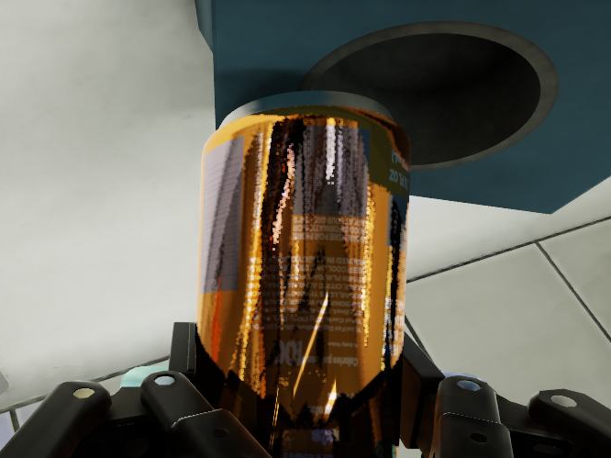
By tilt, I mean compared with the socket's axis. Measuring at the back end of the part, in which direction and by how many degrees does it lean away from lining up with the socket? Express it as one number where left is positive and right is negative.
-6°

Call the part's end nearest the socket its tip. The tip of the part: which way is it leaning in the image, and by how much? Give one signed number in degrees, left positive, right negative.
6°

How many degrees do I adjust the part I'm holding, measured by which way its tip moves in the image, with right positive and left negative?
6°

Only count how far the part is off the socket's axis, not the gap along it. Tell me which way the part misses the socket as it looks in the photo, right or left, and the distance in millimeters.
Left, 29 millimeters

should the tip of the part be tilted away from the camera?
yes

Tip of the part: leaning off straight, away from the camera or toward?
Toward
